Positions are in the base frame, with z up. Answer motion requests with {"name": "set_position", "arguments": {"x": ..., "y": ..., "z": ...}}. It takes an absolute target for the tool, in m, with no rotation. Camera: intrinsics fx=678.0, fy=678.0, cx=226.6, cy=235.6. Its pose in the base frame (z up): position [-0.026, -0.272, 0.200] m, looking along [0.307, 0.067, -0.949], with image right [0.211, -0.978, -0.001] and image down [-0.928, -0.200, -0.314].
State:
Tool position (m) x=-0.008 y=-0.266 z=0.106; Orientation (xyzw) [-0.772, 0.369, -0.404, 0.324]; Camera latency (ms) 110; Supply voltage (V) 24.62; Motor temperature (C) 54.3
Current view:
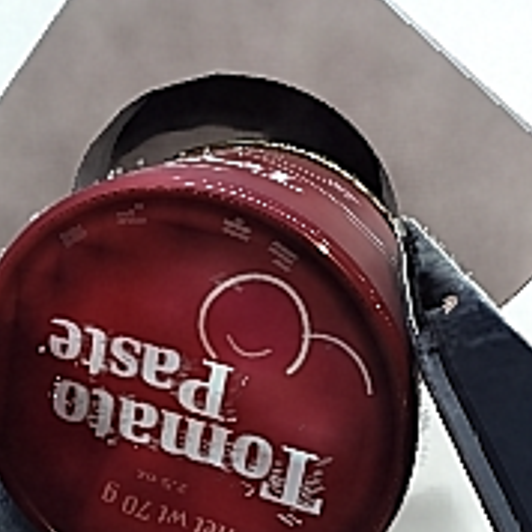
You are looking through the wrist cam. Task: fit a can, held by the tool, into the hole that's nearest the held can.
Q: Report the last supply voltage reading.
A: 24.62 V
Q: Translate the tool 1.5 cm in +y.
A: {"name": "set_position", "arguments": {"x": -0.008, "y": -0.251, "z": 0.106}}
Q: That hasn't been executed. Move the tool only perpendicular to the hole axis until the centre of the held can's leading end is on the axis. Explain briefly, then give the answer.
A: Now at x=-0.008 y=-0.266 z=0.106
Move by x=0.006 y=0.005 z=0.005
x: -0.008 + 0.006 = -0.002
y: -0.266 + 0.005 = -0.261
z: 0.106 + 0.005 = 0.111
So: {"name": "set_position", "arguments": {"x": -0.002, "y": -0.261, "z": 0.111}}
